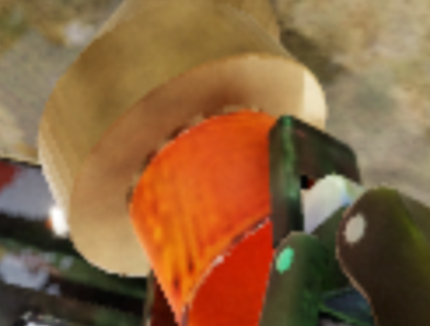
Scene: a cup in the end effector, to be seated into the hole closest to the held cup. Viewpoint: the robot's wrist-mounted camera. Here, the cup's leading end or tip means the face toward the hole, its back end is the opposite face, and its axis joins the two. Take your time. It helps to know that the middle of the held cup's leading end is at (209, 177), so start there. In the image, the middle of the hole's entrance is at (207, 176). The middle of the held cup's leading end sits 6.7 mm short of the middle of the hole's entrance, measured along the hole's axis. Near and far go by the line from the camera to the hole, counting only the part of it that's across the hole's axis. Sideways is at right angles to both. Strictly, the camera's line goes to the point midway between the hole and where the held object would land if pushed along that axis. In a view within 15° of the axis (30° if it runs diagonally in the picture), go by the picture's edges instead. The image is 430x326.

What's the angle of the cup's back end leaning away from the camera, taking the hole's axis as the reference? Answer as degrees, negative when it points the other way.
1.4
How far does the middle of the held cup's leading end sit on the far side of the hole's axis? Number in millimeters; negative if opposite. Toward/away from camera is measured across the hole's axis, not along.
-8.7
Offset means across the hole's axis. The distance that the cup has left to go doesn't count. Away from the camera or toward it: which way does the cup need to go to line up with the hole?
away
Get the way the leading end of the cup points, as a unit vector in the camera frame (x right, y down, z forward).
[-0.45, -0.55, 0.70]
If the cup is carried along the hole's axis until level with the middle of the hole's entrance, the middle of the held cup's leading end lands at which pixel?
(198, 160)
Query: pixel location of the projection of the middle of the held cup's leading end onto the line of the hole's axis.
(218, 191)
